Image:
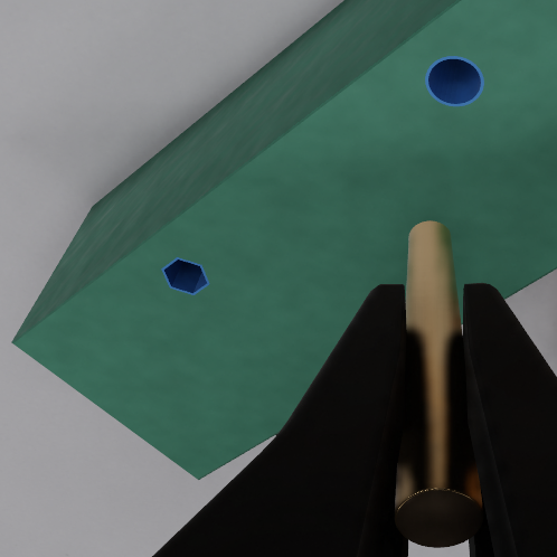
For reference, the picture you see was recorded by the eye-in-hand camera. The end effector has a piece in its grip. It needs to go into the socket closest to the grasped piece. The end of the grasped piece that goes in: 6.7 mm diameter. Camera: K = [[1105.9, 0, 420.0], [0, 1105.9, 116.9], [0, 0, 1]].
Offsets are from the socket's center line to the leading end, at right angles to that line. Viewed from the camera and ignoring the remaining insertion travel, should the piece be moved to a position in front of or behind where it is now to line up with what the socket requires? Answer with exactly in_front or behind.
in_front
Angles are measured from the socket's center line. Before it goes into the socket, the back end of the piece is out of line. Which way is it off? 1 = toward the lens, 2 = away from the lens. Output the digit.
1
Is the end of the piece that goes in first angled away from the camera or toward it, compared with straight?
away
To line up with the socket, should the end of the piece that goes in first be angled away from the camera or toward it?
toward
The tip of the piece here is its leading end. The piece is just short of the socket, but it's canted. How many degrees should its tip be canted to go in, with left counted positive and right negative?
-7°
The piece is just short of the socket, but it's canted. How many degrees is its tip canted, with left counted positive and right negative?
+7°
